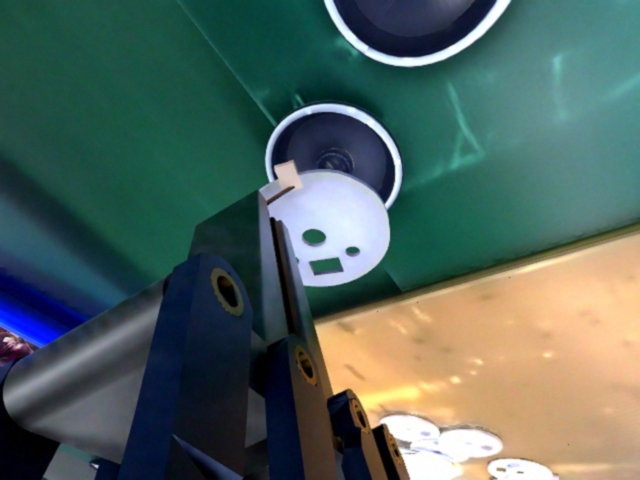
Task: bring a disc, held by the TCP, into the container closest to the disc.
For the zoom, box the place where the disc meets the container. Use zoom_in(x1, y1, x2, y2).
zoom_in(150, 30, 500, 380)
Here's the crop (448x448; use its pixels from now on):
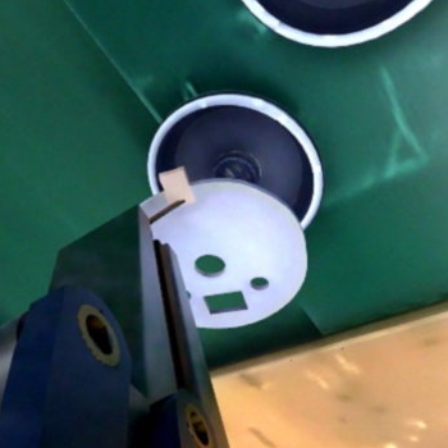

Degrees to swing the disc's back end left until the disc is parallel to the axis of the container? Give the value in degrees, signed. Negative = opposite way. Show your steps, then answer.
Leading end at [206, 257]
20 mm back along its center line: [199, 312]
If it were straight, that would be at [187, 307]
The difference has a component of 12.6 px right
At about 4.02 px/mm, that's 12.6 / 4.02 = 3.1 mm
Its back end leans asin(3.1 / 20) = 9° that way, so its leading end points left
Answer: 9

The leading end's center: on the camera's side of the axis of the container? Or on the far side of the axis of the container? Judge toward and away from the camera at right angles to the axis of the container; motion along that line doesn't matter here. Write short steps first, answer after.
Leading end at [206, 257], container at [232, 184]
Gap along the axis ≈ 51.0 mm
Pushed straight in, it lands at [239, 170]
Its miss has a component of 15.4 px towards the camera
Scale that way ≈ 2.38 px/mm
Offset = 15.4 / 2.38 = 6.5 mm
Answer: Camera's side
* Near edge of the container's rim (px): [260, 111]
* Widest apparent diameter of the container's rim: 159 px
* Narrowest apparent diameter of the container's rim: 138 px
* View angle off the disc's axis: 44 degrees
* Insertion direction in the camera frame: [0.22, -0.64, 0.74]
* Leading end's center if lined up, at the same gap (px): [198, 272]
